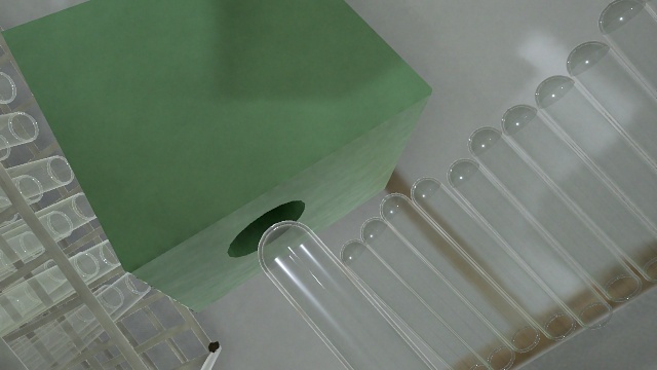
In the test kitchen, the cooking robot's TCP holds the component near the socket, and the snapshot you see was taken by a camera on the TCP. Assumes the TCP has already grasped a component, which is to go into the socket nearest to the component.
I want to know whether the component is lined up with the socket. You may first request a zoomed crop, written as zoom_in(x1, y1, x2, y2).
zoom_in(190, 110, 450, 370)
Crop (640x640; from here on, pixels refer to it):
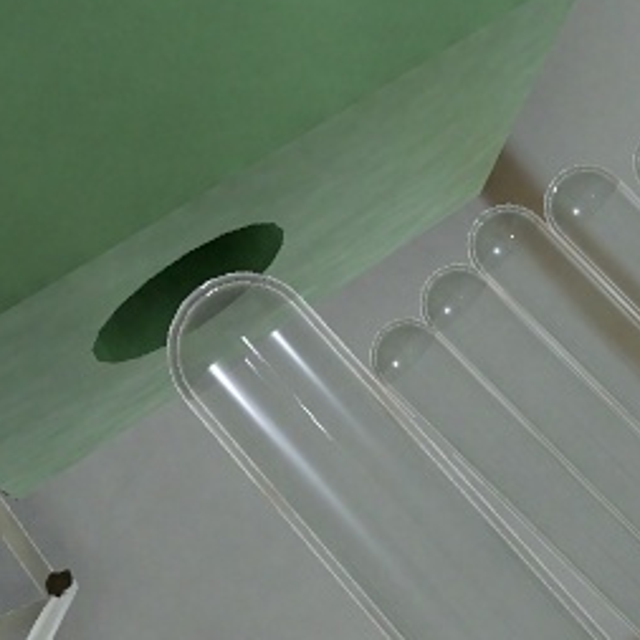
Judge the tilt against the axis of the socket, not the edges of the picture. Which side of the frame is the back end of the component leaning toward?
Right
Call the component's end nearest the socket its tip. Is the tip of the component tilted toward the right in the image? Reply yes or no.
no
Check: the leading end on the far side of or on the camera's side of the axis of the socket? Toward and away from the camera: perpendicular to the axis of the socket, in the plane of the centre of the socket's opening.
Camera's side
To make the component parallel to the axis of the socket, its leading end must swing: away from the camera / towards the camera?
Away
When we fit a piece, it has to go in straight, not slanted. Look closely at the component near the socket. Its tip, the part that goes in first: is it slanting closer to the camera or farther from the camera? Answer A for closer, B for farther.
A
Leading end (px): x=194, y=292
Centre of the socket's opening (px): x=192, y=294
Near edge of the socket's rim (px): x=170, y=262
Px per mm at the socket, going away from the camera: 3.9
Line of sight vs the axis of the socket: 72°
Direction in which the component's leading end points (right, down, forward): [-0.68, -0.72, 0.18]
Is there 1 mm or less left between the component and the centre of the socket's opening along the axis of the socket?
Yes
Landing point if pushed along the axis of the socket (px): x=189, y=284
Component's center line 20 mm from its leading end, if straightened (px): x=350, y=518
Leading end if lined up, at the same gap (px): x=197, y=302
